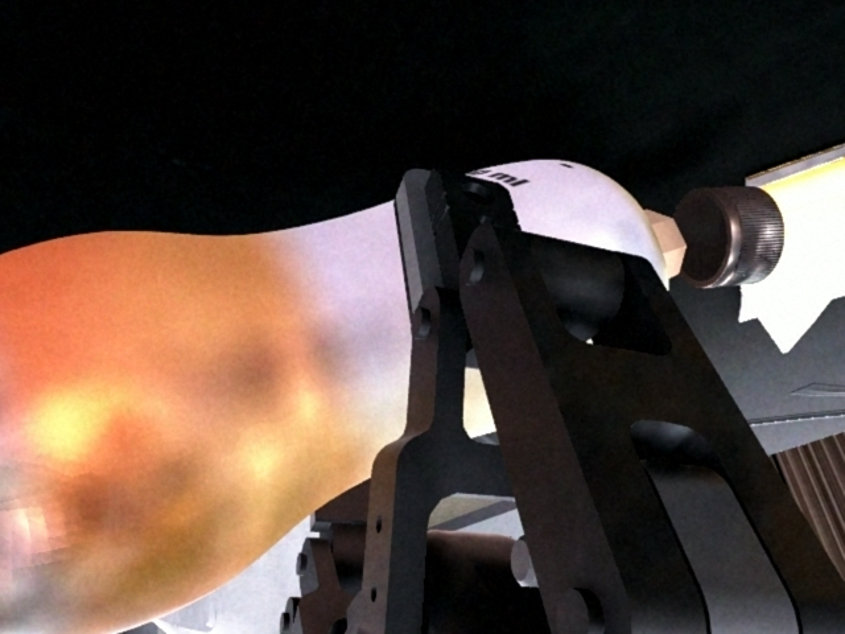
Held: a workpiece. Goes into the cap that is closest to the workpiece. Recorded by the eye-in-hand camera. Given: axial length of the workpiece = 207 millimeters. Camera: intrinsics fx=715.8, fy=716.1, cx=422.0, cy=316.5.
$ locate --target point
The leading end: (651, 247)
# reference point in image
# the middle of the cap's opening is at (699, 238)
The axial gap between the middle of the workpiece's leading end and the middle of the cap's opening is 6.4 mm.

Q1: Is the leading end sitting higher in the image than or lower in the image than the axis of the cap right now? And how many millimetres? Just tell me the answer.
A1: Lower, 2.1 mm
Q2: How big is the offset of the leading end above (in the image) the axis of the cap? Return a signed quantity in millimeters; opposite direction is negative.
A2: -2.1
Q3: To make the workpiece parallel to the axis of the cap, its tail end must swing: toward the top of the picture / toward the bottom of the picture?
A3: Up
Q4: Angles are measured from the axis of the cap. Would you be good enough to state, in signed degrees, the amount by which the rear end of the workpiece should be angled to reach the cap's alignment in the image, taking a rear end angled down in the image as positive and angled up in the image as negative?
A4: -8°
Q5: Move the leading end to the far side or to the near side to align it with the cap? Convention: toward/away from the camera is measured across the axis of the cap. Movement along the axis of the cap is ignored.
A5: Near side
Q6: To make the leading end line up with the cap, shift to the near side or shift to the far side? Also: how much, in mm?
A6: Near side, 16.7 mm
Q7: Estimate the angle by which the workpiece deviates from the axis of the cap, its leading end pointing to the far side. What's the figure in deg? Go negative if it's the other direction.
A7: +26
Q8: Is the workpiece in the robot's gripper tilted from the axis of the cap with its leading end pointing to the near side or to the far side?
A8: Far side
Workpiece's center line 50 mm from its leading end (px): (555, 277)
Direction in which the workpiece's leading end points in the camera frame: [0.75, -0.23, 0.62]
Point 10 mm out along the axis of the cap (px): (670, 239)
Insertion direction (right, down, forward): [0.97, -0.07, 0.24]
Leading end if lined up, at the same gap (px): (681, 239)
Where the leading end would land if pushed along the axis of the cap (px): (668, 246)
